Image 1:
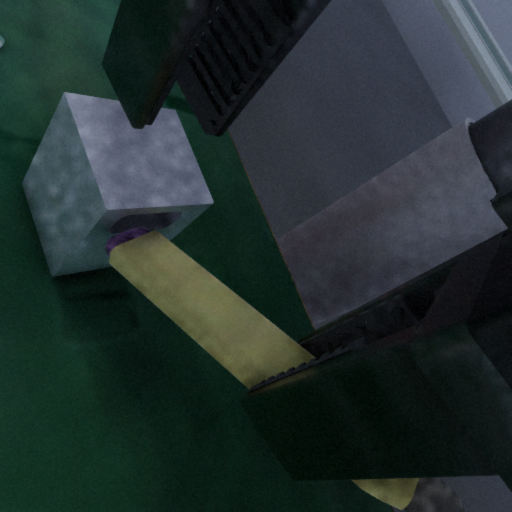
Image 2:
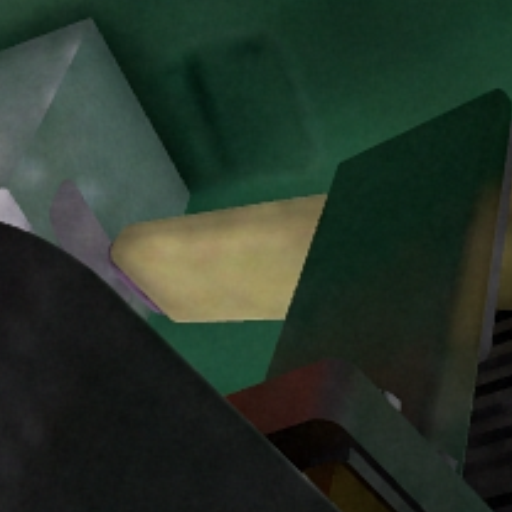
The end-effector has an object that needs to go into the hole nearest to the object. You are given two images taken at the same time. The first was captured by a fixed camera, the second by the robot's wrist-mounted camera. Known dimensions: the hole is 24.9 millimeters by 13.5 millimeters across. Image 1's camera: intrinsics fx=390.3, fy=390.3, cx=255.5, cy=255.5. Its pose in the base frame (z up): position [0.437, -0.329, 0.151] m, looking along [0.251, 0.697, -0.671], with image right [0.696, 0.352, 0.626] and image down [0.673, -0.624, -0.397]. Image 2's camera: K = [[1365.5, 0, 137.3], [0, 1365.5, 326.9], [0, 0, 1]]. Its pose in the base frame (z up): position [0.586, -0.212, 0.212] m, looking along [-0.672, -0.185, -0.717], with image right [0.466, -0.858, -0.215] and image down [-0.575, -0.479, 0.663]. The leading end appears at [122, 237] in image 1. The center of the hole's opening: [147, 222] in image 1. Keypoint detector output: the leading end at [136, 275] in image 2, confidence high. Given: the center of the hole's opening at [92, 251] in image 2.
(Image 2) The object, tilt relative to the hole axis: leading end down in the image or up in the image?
Up
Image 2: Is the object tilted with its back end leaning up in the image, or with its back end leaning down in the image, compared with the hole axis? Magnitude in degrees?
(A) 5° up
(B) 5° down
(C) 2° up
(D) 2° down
B
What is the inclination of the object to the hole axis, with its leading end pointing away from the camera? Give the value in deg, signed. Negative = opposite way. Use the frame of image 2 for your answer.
30
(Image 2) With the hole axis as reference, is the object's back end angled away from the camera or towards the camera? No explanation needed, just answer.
Towards
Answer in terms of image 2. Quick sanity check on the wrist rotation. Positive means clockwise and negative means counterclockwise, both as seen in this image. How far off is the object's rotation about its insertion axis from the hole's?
-5°
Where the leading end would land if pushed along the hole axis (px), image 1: [119, 228]
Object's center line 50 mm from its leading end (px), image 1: [235, 332]
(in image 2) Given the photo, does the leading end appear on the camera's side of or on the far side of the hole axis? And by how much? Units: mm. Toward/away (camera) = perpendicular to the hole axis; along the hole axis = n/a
Far side, 7 mm
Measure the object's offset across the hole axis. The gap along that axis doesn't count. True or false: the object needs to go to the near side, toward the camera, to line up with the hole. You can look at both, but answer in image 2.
True
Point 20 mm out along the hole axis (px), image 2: [198, 221]
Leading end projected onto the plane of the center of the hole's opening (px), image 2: [120, 279]
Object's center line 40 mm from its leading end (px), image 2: [287, 261]
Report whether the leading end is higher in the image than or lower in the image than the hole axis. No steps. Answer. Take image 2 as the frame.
Lower
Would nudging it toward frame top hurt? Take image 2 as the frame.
No
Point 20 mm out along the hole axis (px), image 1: [167, 275]
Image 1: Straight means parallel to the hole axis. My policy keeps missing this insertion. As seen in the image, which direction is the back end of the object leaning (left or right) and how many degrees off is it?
Right, 25 degrees
